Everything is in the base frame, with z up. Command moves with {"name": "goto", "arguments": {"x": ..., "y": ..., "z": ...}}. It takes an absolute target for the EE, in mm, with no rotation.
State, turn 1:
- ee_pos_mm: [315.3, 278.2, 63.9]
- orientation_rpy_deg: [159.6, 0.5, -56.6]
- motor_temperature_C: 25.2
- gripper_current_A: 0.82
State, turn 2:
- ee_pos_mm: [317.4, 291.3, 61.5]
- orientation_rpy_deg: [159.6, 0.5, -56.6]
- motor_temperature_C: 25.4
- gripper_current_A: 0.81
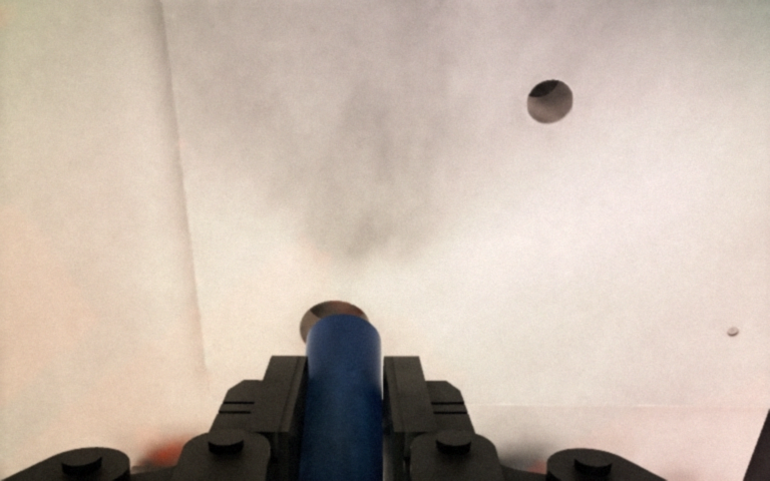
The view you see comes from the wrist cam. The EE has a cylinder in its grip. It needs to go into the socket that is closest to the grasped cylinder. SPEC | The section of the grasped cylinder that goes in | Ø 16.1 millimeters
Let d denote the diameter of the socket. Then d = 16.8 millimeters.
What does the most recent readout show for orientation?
[159.6, 0.5, -56.6]
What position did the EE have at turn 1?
[315.3, 278.2, 63.9]
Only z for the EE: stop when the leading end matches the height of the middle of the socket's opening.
{"name": "goto", "arguments": {"x": 317.4, "y": 291.3, "z": 44.3}}
